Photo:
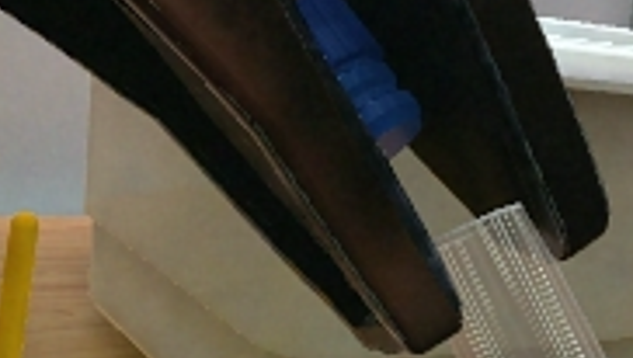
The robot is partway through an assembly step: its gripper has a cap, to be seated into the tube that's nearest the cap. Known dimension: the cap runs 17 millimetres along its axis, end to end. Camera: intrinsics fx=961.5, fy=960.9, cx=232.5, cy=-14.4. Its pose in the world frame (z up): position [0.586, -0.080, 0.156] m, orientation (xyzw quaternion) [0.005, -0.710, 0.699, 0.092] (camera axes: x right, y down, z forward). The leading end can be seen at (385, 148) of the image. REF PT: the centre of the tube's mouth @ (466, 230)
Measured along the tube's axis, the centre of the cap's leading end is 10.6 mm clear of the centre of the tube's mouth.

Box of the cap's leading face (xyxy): [341, 113, 428, 182]
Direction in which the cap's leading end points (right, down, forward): [0.53, 0.70, -0.48]
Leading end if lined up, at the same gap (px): (416, 129)
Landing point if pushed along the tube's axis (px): (432, 247)

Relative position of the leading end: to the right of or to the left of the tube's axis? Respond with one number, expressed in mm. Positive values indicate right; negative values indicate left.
-3.6

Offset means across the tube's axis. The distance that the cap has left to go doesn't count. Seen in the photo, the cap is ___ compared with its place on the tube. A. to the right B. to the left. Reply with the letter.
B

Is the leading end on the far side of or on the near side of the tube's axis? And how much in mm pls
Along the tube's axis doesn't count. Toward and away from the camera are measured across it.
Can't tell exactly from this view: somewhere between 2.0 mm to the near side and 14.0 mm to the far side. A closer look or another angle would help.

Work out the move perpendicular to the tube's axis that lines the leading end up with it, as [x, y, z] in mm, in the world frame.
[-2.1, 2.5, 2.6]

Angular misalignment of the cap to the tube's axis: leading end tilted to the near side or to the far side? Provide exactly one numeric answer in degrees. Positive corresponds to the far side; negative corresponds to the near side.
-5

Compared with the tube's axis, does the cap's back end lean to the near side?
No

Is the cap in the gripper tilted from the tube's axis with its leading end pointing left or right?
Right

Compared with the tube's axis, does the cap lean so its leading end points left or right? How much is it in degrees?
12° right

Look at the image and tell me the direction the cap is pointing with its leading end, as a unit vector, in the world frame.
[-0.56, 0.55, -0.62]

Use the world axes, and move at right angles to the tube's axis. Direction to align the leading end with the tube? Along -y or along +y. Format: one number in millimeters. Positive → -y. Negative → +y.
-2.5
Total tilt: 13°
